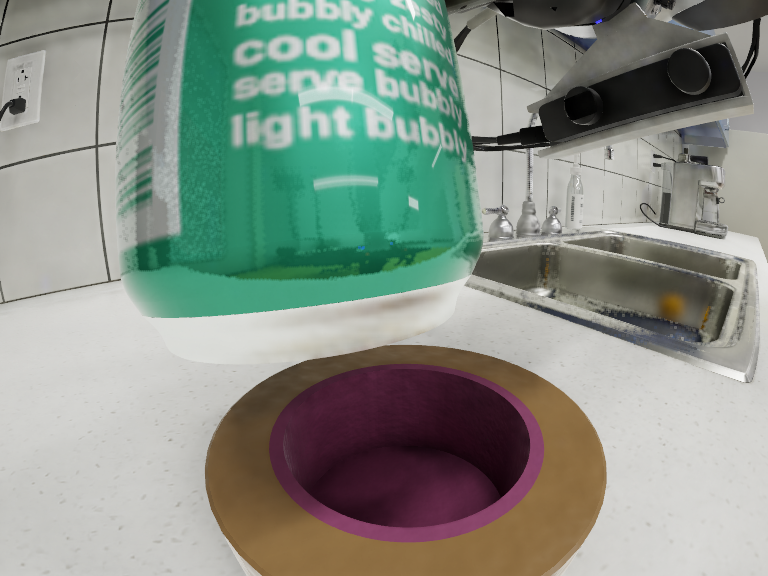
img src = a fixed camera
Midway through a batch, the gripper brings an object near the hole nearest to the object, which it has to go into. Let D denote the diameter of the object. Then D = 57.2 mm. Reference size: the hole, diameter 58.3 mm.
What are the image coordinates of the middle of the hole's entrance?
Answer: (407, 428)

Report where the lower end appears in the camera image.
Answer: (310, 322)

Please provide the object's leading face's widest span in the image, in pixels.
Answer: 292 px

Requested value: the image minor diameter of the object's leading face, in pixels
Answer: 57 px

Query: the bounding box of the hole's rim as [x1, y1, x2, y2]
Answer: [283, 368, 530, 527]

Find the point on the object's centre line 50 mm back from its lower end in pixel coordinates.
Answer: (289, 46)

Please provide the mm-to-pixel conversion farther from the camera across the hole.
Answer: 2.6

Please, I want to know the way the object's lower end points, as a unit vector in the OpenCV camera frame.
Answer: [0.10, 0.99, 0.10]

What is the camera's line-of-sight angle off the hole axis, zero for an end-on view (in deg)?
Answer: 51°

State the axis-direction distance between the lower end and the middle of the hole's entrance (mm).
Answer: 32.8 mm

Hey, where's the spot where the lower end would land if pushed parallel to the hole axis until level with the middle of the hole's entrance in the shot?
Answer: (327, 467)

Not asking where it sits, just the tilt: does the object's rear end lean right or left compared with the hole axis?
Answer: left

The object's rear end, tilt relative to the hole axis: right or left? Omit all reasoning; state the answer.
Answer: left

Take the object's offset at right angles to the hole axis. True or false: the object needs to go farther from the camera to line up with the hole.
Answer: True

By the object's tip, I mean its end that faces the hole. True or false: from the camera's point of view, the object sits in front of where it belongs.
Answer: True

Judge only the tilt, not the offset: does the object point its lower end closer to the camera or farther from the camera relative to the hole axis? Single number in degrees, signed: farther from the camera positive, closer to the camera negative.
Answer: -11

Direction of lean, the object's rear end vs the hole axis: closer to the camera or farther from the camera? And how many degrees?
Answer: farther, 11°

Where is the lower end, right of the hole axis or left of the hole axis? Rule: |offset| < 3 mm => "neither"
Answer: left

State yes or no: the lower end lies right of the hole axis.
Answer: no
